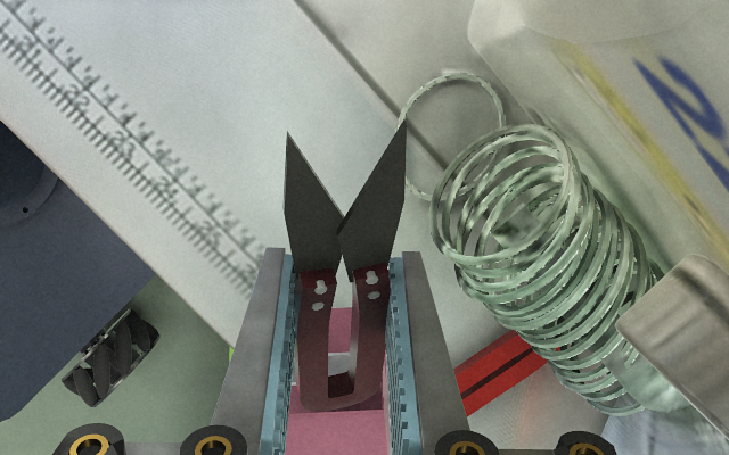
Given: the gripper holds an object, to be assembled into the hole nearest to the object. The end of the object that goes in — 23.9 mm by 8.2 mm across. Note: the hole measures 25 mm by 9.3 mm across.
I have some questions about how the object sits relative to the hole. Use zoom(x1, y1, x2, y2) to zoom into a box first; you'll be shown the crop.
zoom(190, 105, 540, 455)
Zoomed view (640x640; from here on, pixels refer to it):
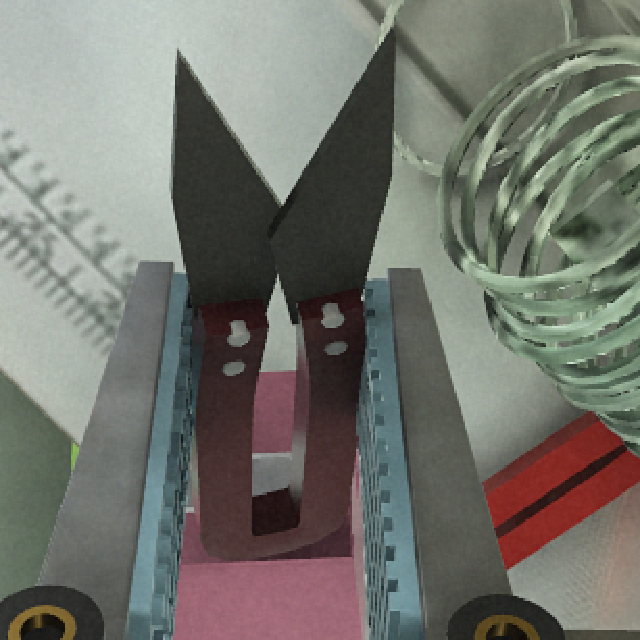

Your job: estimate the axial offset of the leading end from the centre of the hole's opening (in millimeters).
4 mm

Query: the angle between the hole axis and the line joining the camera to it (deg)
33°

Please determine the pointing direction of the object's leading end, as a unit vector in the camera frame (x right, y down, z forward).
[-0.05, 0.62, 0.78]

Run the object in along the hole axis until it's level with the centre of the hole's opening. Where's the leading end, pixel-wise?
(271, 546)

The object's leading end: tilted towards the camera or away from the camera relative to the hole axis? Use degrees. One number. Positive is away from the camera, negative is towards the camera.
6

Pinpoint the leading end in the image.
(269, 534)

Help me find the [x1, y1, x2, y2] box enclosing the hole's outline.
[161, 455, 306, 508]

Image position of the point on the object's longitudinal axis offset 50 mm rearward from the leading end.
(275, 373)

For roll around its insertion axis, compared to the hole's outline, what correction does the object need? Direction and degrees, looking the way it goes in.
Clockwise 13°

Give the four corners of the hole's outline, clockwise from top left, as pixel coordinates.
(164, 463), (305, 455), (306, 501), (161, 508)

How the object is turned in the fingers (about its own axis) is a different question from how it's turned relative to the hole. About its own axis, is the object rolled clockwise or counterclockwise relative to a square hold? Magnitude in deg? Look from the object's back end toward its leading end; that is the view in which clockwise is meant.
Counterclockwise, 14°

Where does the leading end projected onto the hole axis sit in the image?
(231, 469)

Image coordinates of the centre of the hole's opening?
(234, 482)

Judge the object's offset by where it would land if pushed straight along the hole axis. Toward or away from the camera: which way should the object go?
Away from the camera

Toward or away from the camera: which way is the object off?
Toward the camera

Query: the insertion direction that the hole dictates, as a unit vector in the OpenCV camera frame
[0.06, 0.68, 0.73]
